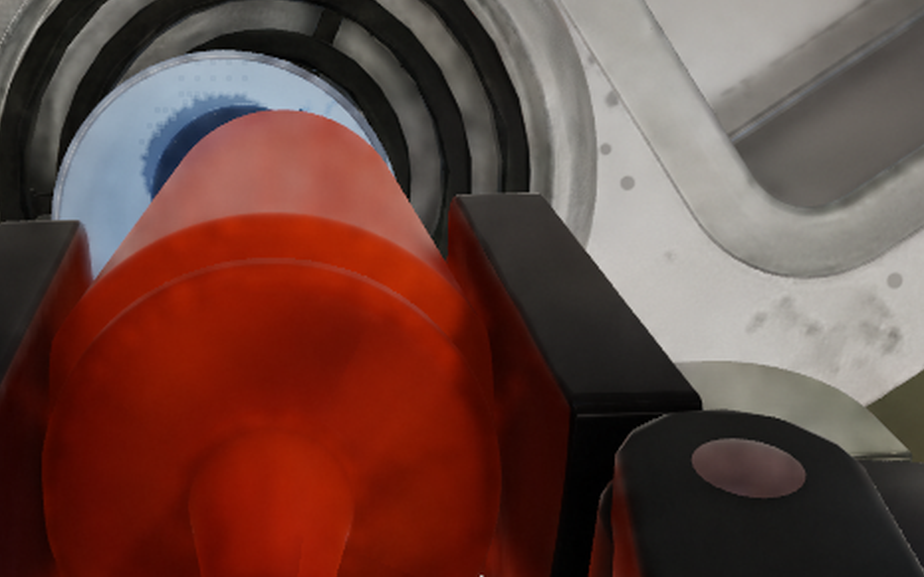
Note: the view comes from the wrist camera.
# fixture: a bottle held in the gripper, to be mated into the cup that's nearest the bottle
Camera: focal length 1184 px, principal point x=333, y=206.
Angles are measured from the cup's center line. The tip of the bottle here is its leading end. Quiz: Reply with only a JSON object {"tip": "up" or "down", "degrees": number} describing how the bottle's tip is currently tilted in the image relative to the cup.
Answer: {"tip": "up", "degrees": 4}
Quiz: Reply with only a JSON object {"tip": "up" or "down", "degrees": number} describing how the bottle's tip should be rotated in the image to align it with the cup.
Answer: {"tip": "down", "degrees": 4}
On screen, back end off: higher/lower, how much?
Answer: Lower, 4°
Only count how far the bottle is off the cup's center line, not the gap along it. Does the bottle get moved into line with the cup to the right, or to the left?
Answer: left
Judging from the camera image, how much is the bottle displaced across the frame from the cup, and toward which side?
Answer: 8 mm toward the right
